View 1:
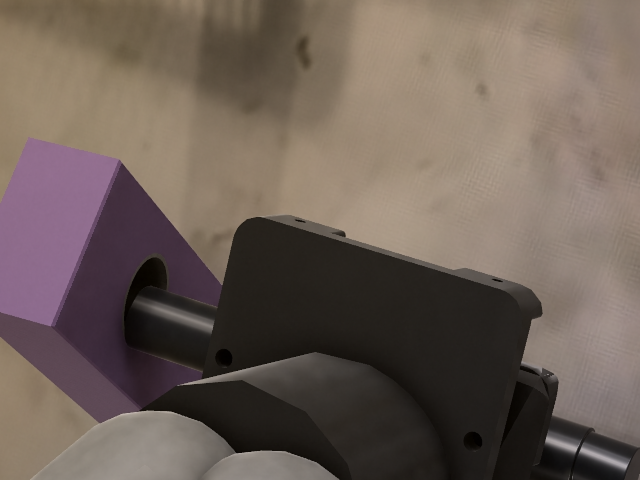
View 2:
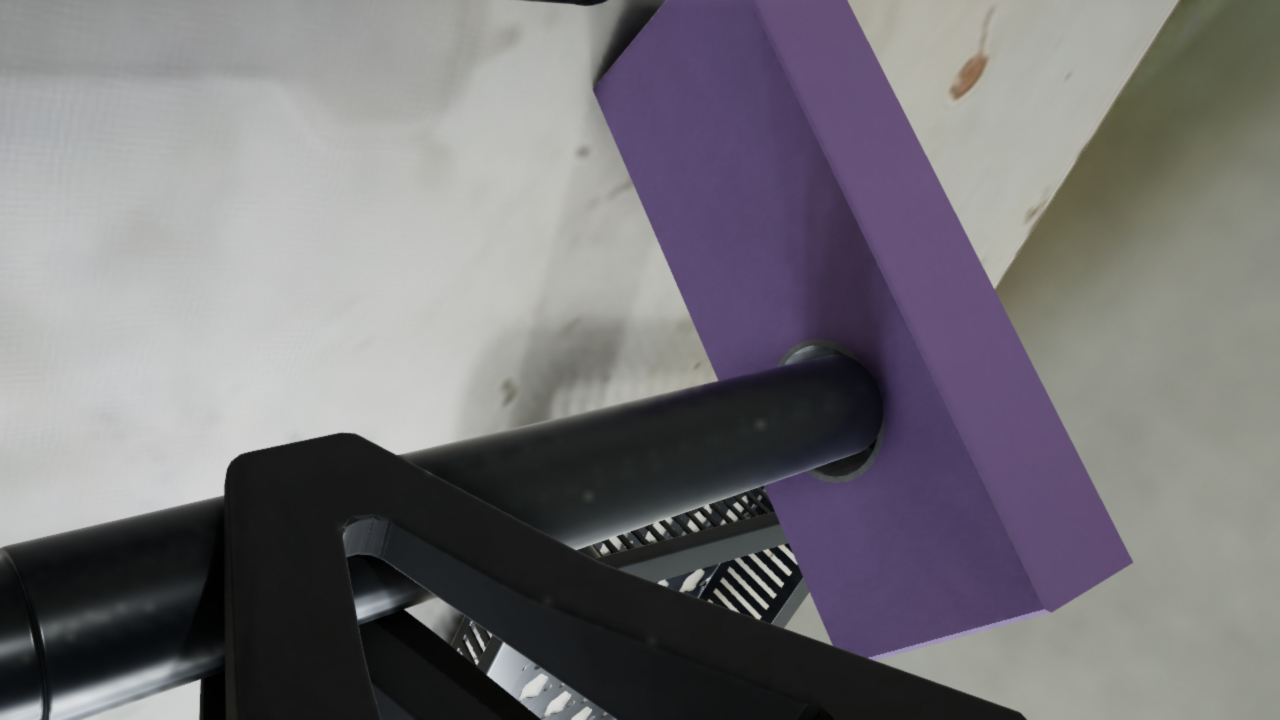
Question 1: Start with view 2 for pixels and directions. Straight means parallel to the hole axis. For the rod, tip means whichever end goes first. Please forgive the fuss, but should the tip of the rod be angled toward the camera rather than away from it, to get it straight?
Yes
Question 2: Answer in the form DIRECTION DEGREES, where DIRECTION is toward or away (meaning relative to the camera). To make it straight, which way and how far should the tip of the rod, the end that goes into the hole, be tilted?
toward 3
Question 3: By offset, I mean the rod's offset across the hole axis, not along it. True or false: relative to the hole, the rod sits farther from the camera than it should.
False
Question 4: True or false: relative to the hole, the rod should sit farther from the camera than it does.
True
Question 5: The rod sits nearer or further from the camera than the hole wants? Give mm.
Nearer, 4.9 mm.
